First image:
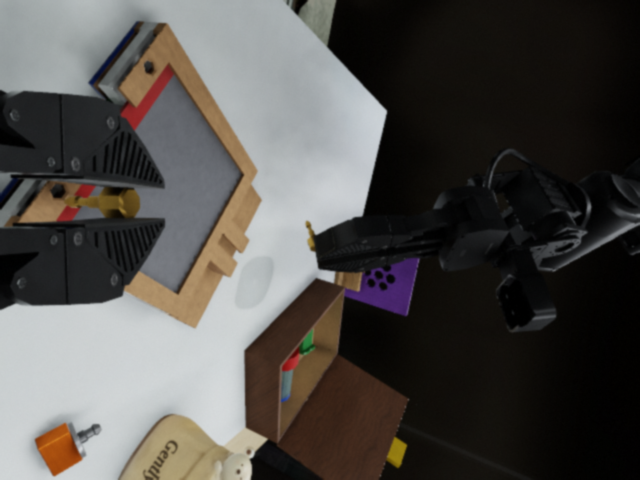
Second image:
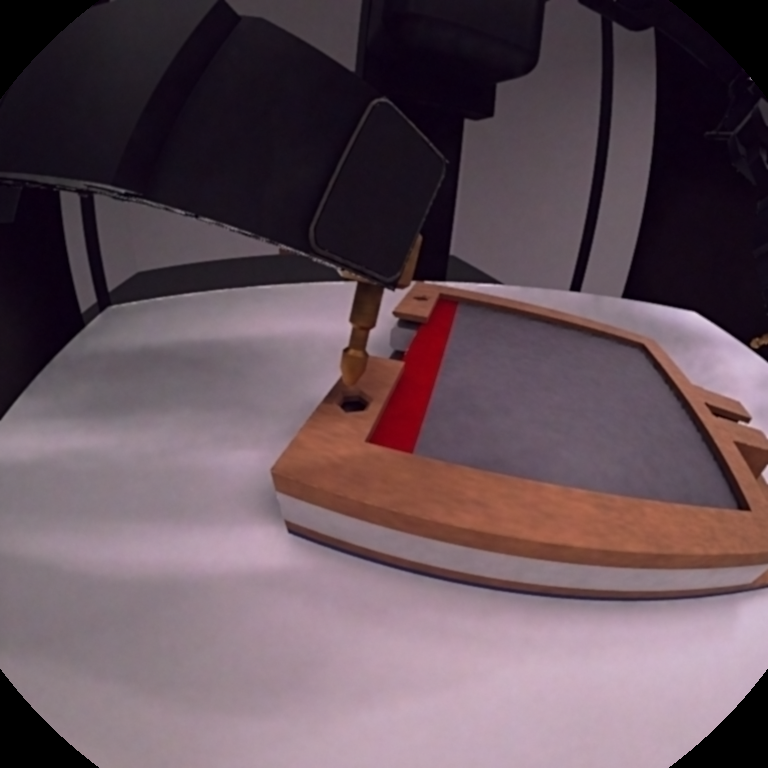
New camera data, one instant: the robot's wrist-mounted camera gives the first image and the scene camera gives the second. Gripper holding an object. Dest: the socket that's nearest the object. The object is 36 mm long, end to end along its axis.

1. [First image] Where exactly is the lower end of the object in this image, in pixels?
(65, 201)
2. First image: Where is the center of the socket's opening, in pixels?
(59, 191)
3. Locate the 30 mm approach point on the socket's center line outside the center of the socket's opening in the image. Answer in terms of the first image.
(100, 204)
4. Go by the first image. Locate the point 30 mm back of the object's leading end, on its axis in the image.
(119, 202)
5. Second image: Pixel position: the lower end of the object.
(349, 384)
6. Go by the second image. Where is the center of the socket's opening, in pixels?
(353, 400)
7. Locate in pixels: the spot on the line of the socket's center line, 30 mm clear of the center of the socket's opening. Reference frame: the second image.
(356, 284)
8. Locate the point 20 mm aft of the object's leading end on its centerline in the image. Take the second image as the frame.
(367, 298)
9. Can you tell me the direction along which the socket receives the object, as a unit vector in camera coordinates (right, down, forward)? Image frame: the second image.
[-0.06, 0.83, 0.56]
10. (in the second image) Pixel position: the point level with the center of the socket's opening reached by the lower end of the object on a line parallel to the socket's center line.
(349, 410)
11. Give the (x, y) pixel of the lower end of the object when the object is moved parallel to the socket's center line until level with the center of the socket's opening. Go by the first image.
(55, 198)
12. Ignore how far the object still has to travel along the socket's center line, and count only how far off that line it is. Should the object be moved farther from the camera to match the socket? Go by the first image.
Yes
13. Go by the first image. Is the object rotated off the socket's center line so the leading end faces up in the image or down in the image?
down
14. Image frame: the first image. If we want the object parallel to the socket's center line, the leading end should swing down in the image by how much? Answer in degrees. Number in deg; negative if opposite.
-14
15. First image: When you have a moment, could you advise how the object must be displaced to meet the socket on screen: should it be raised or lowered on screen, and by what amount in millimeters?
Raised, 4 mm
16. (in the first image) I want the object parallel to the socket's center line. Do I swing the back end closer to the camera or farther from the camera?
closer
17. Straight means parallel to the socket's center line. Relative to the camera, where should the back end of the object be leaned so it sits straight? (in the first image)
Toward the camera
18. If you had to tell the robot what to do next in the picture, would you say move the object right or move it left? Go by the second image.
I'd say move it right.
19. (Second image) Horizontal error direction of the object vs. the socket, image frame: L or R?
L
